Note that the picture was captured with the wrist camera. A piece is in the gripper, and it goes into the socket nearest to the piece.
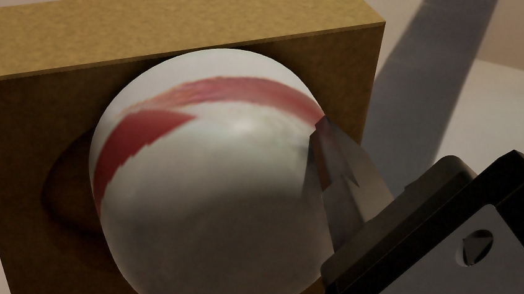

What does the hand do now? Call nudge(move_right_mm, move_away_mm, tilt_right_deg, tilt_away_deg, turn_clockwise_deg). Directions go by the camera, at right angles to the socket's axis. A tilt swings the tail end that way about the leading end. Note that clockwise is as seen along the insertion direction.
nudge(-22.7, 17.2, 2, 3, 0)
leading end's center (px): (207, 153)
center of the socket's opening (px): (154, 197)
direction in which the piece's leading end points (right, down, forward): [-0.28, -0.61, 0.74]
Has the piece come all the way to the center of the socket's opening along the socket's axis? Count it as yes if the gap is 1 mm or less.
no
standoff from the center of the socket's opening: 8.5 mm
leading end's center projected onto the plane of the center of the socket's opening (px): (200, 138)
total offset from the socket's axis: 28.4 mm
